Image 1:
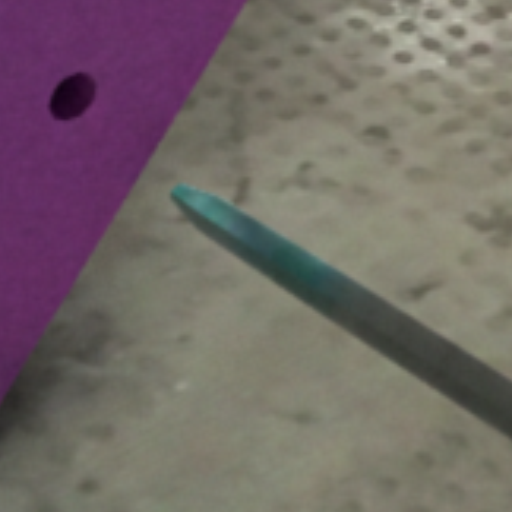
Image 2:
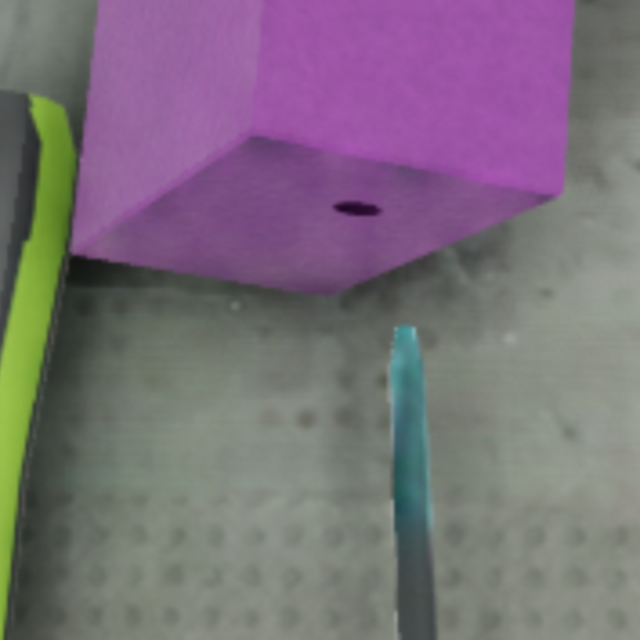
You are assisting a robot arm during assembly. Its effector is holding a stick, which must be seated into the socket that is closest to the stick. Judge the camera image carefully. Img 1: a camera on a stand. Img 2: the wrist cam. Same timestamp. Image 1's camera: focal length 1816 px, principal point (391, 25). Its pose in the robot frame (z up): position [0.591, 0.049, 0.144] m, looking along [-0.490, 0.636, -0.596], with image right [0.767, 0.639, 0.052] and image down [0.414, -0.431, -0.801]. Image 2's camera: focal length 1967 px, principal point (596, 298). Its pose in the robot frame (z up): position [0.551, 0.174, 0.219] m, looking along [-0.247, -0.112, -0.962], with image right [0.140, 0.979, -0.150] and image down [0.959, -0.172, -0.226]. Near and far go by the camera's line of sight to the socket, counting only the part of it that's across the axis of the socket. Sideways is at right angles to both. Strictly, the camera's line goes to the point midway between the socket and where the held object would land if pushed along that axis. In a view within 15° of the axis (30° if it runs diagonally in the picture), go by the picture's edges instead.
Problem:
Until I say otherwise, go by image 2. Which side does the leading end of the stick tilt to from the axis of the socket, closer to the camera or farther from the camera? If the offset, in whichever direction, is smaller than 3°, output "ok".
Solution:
farther
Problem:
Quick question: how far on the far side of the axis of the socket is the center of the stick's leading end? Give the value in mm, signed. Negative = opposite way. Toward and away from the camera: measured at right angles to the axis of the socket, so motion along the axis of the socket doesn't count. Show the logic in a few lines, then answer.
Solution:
Image 2: leading end at (405, 328), socket at (357, 209)
Image 1: leading end at (178, 193), socket at (73, 96)
Let g be the gap along the axis, d the offset away from image 2's camera, and s the offset to the right in image 2
s ≈ 5.5 mm
In image 2 it looks 11.4 mm out along the axis: 0.97 g + 0.26 d = 11.4
In image 1 it looks -0.4 mm across the axis (down is positive): 0.73 d - 0.69 s = -0.4
Solving: g = 10.5 mm, d = 4.7 mm
Answer: 4.7
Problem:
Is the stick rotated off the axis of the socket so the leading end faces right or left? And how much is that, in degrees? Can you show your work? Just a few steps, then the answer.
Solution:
Leading end at (405, 328)
20 mm back along its center line: (412, 526)
If it were straight, that would be at (390, 530)
The difference has a component of 22.0 px right
At about 10.47 px/mm, that's 22.0 / 10.47 = 2.1 mm
Its back end leans asin(2.1 / 20) = 6° that way, so its leading end points left
Answer: left, 6°
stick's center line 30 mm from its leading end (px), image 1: (427, 354)
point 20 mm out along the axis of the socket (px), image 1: (199, 220)
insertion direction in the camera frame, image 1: [-0.63, -0.49, 0.60]
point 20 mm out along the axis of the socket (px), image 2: (341, 411)
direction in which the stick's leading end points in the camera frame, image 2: [-0.07, -0.95, 0.32]
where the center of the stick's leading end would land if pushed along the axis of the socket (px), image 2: (412, 225)
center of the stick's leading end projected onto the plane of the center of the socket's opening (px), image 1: (114, 131)
